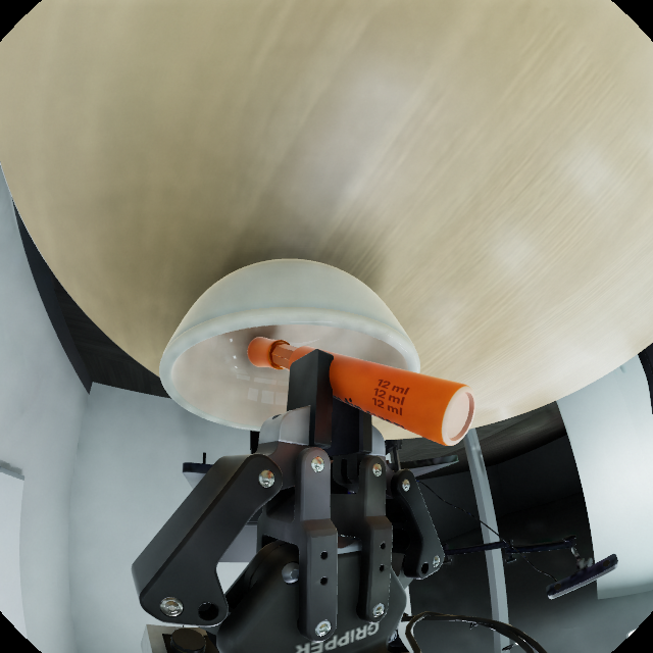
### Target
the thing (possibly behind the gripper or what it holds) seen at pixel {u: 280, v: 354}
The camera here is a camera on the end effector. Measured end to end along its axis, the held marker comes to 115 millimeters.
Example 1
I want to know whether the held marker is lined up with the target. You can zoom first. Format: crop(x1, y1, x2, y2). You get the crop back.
crop(230, 300, 340, 410)
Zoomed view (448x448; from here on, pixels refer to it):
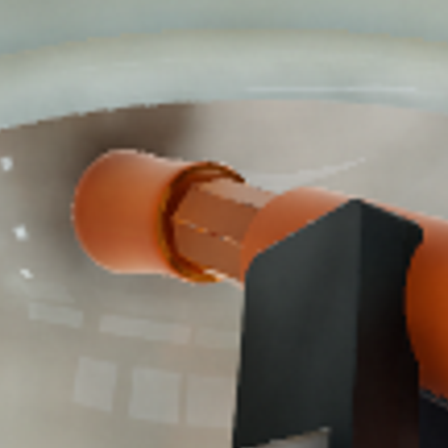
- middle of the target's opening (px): (208, 222)
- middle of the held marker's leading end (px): (214, 225)
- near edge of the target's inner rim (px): (162, 216)
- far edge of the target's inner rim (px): (252, 228)
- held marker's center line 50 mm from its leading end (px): (408, 297)
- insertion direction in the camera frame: [-0.63, 0.01, 0.77]
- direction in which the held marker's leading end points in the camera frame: [-0.54, -0.07, 0.84]
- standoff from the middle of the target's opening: 2 mm
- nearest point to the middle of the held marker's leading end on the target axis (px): (214, 223)
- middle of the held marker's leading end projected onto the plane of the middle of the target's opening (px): (208, 224)

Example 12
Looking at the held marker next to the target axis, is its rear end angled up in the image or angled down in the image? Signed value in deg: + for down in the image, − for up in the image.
5.5

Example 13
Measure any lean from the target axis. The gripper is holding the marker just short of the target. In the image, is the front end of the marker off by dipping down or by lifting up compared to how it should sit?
up

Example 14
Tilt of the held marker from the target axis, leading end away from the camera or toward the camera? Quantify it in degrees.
away, 5.8 degrees

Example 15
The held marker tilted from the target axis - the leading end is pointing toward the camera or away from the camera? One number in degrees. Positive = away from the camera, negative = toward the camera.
5.8
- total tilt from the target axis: 8.0 degrees
